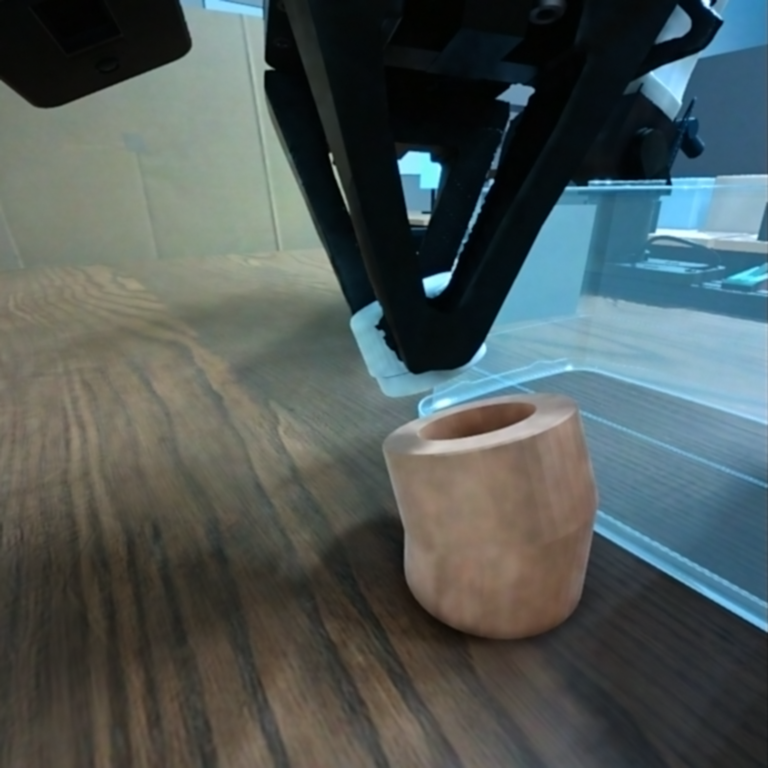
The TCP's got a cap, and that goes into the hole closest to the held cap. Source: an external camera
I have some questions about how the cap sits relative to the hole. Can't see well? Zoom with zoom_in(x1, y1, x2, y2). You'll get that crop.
zoom_in(310, 270, 580, 540)
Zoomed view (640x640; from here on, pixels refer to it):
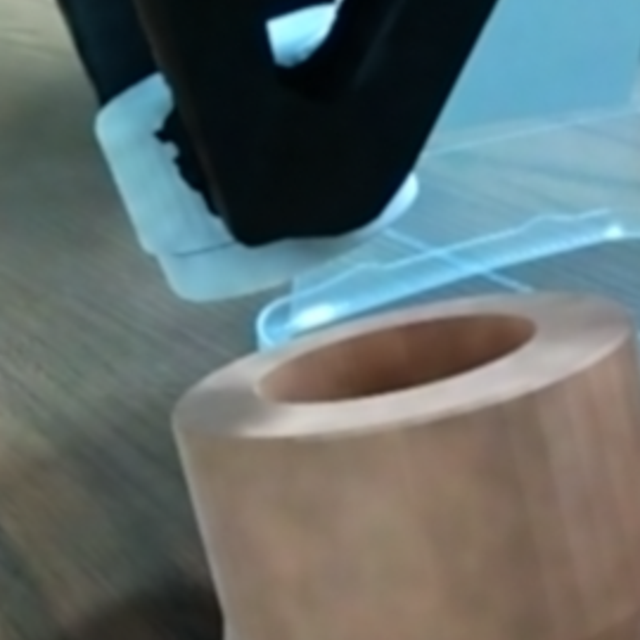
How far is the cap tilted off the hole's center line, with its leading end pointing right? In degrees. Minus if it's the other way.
9
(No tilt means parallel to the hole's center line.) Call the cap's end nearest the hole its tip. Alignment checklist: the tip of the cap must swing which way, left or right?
left
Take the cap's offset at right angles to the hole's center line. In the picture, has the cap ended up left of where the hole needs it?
Yes
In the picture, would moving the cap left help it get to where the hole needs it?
No
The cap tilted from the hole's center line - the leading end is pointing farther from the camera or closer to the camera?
Farther
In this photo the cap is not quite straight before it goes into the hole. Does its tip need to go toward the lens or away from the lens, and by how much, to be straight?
Toward the lens, 10°
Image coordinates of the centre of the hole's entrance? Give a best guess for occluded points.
x=392, y=355
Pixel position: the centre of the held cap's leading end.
x=293, y=237
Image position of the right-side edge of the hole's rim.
x=534, y=322
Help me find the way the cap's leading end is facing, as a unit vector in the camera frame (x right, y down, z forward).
[0.41, 0.87, 0.26]
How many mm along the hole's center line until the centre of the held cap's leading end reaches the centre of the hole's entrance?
15.5 mm
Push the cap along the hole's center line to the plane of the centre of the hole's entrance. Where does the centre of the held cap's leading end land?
x=327, y=371
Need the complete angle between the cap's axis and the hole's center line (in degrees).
13°
